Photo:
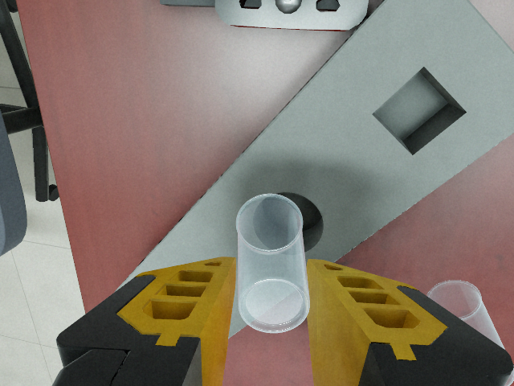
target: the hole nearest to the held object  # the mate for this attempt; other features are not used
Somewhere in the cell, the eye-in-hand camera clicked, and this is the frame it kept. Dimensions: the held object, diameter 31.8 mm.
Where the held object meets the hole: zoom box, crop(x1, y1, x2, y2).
crop(170, 110, 420, 360)
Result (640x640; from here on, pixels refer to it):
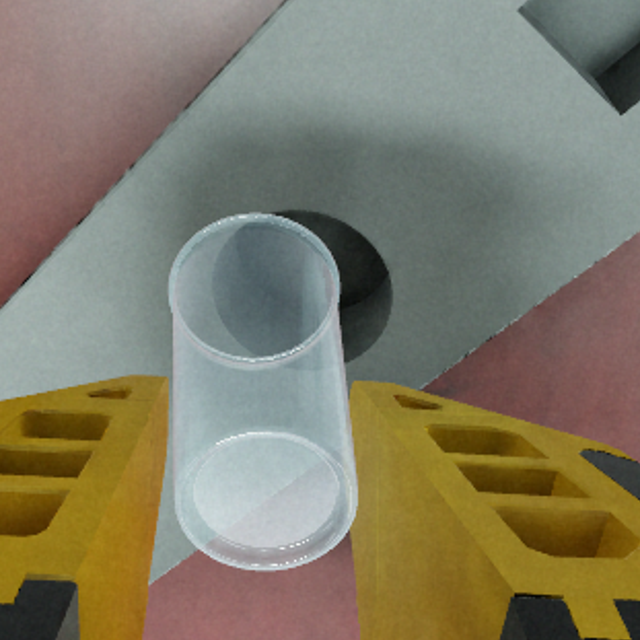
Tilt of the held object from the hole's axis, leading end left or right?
Left
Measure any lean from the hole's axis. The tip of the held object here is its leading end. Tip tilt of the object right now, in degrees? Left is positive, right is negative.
+12°
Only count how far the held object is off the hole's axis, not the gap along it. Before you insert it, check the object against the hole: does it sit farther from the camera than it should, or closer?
Closer
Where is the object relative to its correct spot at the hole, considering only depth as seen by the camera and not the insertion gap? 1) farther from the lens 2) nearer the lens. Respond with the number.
2
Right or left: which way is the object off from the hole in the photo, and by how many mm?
Left, 8.6 mm
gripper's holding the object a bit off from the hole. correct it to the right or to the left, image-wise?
to the right
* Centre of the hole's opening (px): [300, 293]
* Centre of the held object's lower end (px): [253, 290]
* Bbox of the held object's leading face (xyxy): [168, 212, 339, 361]
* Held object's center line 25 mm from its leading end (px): [258, 367]
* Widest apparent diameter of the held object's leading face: 171 px
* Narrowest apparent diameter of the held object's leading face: 149 px
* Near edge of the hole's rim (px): [326, 214]
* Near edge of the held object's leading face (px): [276, 214]
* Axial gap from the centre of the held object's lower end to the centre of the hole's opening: 8.8 mm
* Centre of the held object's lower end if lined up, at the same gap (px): [294, 316]
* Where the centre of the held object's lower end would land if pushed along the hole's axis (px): [261, 268]
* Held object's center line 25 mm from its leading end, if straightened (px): [226, 364]
